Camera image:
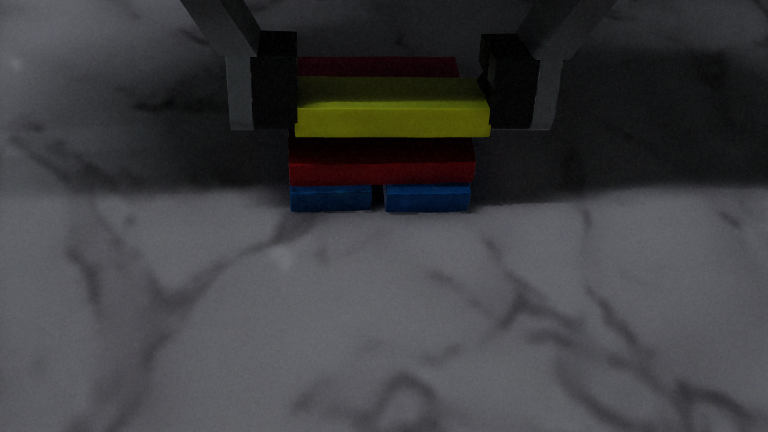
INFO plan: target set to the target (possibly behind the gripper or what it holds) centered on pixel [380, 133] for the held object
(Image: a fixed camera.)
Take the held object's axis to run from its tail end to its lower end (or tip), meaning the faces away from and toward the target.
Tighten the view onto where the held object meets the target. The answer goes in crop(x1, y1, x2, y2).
crop(190, 0, 590, 400)
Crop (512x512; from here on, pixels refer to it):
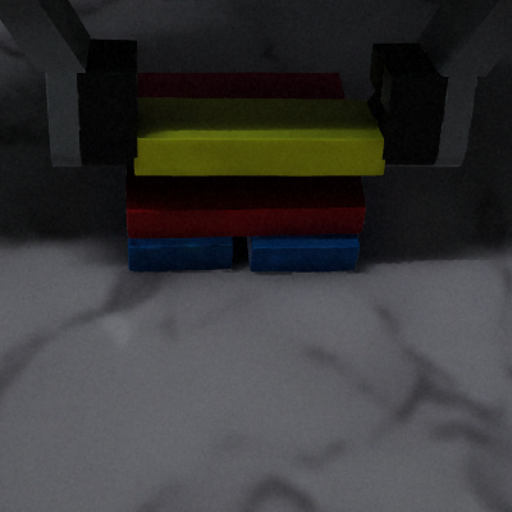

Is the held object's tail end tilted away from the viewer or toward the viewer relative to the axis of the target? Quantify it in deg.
19 degrees away

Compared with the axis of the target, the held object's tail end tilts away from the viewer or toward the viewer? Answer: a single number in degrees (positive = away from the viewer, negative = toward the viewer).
+19

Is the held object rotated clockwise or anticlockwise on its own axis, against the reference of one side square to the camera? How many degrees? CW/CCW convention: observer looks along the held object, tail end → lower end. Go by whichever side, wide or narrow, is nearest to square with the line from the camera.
6 degrees anticlockwise

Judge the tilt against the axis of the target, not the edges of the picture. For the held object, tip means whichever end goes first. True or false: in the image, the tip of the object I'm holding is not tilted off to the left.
True

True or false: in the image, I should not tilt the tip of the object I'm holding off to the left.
False

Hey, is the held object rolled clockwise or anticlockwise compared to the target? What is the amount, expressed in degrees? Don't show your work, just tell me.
1 degree clockwise

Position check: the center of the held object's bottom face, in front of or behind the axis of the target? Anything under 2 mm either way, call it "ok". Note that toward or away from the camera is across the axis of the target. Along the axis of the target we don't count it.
ok
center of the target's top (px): [244, 171]
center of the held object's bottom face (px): [255, 153]
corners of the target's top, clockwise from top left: [123, 136], [353, 133], [369, 208], [124, 212]
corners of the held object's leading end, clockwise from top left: [134, 132], [364, 133], [384, 176], [133, 176]
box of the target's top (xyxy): [123, 133, 369, 212]
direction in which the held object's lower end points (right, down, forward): [-0.04, 0.86, 0.50]
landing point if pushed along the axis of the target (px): [253, 173]
